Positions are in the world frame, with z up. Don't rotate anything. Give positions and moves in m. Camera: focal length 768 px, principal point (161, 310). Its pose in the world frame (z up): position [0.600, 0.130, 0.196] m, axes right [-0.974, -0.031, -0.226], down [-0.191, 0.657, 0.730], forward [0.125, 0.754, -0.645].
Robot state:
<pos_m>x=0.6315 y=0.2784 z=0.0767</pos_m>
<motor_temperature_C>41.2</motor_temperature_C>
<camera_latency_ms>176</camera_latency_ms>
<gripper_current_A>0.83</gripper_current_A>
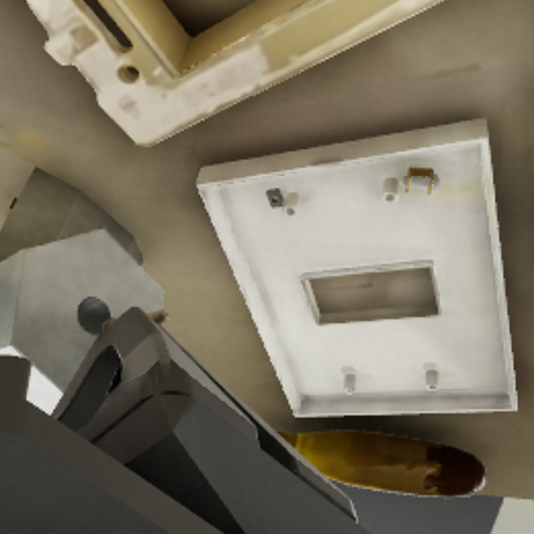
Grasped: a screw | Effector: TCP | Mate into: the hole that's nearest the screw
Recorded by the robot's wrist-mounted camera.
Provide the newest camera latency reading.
176 ms

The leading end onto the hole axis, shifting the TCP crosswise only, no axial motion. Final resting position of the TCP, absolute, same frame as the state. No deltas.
x=0.6324 y=0.2759 z=0.0713
